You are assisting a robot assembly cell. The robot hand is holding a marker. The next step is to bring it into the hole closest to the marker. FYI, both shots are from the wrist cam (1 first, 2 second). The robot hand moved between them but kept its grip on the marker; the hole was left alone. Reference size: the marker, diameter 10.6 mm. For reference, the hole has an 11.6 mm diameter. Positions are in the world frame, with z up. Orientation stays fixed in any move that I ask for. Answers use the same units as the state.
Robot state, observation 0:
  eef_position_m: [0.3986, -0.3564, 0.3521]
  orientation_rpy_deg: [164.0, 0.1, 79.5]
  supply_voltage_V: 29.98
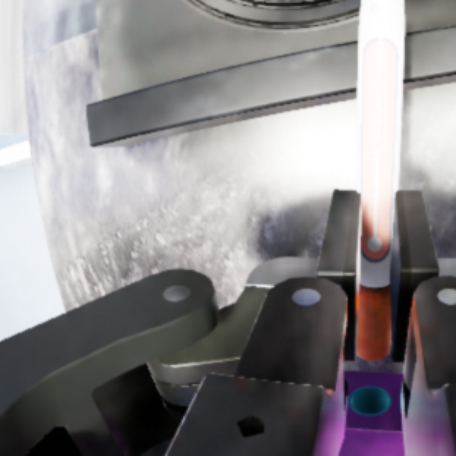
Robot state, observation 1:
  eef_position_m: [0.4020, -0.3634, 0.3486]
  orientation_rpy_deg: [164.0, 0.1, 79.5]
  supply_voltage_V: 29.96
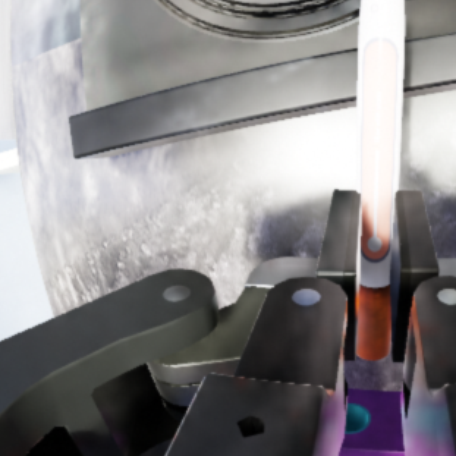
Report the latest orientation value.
[164.0, 0.1, 79.5]

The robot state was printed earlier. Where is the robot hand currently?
[0.4020, -0.3634, 0.3486]

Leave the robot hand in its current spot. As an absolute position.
[0.4020, -0.3634, 0.3486]
